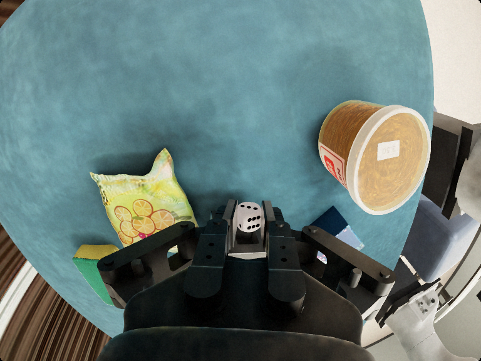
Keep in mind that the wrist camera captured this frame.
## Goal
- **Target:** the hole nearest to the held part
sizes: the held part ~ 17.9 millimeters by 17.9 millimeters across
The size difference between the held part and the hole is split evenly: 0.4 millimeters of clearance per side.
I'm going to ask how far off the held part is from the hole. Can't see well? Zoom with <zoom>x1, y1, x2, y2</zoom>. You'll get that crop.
<zoom>210, 170, 310, 270</zoom>
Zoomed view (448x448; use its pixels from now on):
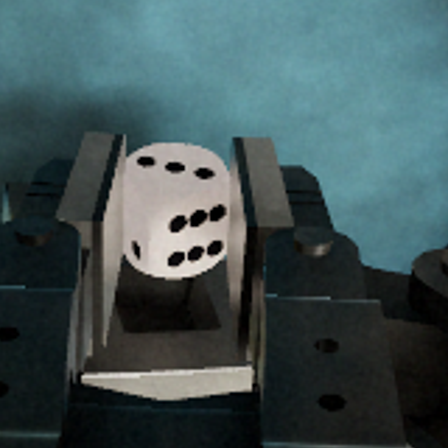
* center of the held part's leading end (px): (171, 249)
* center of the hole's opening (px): (162, 297)
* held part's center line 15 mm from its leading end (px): (174, 180)
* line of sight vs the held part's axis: 53°
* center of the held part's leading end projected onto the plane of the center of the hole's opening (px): (162, 289)
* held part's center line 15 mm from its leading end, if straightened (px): (186, 182)

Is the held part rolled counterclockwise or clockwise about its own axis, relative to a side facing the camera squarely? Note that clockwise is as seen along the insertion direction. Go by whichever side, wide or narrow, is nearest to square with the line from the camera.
counterclockwise

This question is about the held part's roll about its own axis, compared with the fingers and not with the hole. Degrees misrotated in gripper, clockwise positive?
-28°

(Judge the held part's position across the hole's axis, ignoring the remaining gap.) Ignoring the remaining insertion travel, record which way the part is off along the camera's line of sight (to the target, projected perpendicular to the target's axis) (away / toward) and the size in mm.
Away, 2.3 mm

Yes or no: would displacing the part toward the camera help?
Yes

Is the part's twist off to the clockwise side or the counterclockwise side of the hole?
counterclockwise

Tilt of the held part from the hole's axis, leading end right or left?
right
